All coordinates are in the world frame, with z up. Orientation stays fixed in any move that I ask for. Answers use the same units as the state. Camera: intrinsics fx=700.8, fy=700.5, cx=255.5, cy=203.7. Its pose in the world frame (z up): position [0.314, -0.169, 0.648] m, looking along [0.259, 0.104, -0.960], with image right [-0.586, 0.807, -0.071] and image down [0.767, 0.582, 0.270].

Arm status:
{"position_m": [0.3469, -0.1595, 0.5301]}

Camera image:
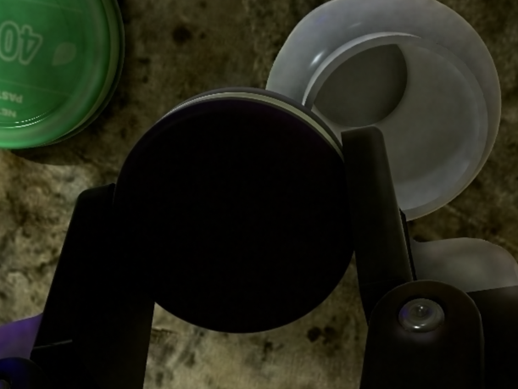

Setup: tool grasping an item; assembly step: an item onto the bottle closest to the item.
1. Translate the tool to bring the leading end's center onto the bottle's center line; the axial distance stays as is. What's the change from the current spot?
[-0.0248, 0.0153, 0.0000]
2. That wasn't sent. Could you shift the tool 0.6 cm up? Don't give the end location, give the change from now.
[0.0000, 0.0000, 0.0060]
